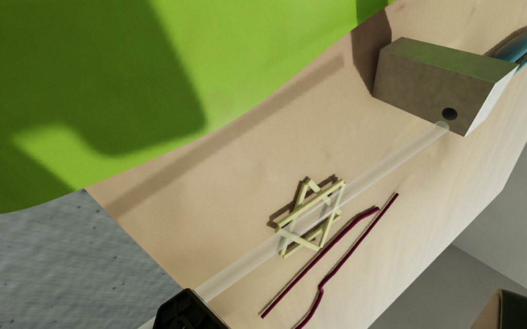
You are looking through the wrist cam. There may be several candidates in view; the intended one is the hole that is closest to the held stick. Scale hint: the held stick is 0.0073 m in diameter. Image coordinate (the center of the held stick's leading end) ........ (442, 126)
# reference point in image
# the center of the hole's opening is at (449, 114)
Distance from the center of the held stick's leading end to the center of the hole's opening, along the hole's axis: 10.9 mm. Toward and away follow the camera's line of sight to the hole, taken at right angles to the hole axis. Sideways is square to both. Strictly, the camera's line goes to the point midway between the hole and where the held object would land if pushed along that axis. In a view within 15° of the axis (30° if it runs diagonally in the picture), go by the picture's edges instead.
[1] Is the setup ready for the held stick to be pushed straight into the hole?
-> No. Swing the held stick's tail end 2.8° down in the image and 2.6° towards the camera, pivoting on its leading end. Move the held stick 2.8 mm up in the image. Then guide it straight in.
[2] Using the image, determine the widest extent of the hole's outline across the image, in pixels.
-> 16
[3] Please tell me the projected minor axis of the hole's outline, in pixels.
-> 13
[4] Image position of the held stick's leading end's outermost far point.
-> (437, 130)
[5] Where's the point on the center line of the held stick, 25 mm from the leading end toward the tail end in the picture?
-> (410, 149)
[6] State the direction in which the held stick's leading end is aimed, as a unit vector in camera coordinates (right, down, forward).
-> [0.83, -0.51, 0.21]
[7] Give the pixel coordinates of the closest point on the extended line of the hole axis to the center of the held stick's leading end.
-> (437, 123)
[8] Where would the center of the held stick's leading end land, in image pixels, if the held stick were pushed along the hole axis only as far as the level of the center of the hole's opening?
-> (453, 117)
